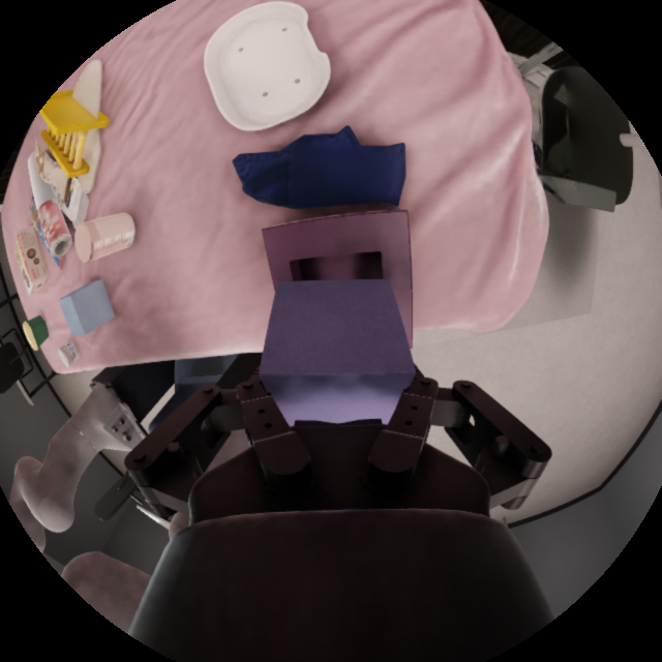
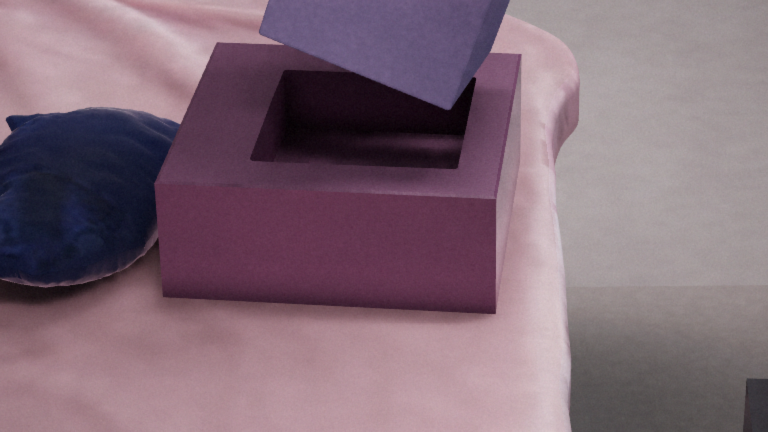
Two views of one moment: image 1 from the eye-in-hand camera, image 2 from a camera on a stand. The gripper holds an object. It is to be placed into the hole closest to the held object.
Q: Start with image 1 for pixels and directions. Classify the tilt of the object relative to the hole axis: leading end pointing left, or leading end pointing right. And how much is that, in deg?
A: Left, 13°
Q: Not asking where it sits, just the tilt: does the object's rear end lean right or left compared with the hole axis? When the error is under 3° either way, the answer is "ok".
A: Right
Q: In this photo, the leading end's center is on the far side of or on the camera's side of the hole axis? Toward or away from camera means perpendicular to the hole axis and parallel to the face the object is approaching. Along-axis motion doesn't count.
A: Far side
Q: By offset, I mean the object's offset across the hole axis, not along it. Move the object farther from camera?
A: No
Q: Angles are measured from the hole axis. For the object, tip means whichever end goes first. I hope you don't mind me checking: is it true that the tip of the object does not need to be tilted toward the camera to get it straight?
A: Yes
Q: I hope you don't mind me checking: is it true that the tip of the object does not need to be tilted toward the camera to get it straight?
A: Yes
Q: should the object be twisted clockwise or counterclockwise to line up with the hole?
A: counterclockwise
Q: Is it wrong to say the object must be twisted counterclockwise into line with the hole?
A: No
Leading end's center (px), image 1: (334, 319)
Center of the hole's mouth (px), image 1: (339, 298)
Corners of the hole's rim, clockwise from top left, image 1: (288, 260), (381, 250), (386, 335), (305, 339)
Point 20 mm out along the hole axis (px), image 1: (336, 308)
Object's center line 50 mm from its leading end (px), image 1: (336, 379)
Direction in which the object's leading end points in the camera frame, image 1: [-0.01, -0.72, 0.69]
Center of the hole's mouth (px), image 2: (366, 117)
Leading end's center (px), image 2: (377, 44)
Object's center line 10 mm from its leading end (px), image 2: (386, 19)
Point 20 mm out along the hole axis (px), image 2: (365, 67)
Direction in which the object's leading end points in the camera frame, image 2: [-0.32, 0.86, 0.41]
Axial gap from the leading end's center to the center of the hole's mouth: 29.3 mm
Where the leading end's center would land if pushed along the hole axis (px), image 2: (379, 119)
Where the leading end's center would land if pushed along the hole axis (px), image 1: (339, 304)
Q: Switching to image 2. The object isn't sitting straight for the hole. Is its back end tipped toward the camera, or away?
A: Away
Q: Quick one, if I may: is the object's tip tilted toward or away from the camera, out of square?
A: Toward
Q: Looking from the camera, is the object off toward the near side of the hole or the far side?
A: Near side
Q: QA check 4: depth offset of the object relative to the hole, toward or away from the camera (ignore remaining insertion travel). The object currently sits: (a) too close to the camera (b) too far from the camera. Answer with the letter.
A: a
